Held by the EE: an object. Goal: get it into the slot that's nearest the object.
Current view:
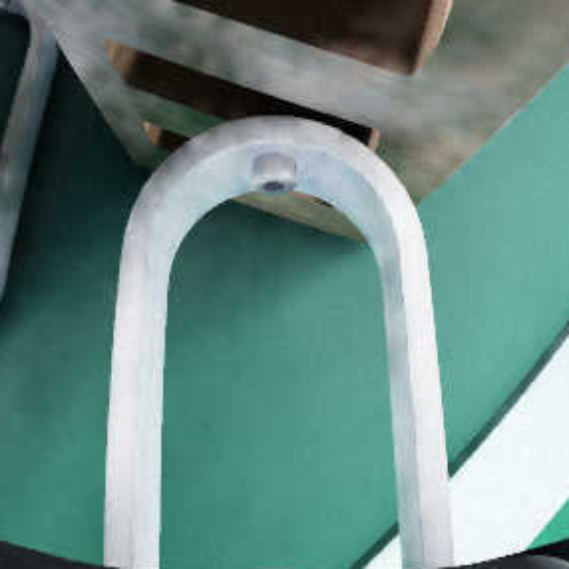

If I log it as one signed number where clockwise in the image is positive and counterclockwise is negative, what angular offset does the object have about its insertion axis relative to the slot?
-3.9°
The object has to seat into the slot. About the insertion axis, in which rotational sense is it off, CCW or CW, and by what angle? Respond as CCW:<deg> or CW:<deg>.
CCW:3.9
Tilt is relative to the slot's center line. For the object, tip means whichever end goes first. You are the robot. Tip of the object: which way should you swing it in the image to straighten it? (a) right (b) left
a
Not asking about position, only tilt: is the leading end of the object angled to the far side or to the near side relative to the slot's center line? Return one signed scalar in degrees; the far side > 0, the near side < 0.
15.0
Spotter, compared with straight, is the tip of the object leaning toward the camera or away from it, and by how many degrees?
Away from the camera, 15.0°
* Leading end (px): (274, 135)
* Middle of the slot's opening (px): (238, 106)
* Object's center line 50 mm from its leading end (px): (275, 388)
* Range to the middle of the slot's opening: 13.9 cm
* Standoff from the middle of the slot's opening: 3.7 mm
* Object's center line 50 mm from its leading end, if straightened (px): (189, 375)
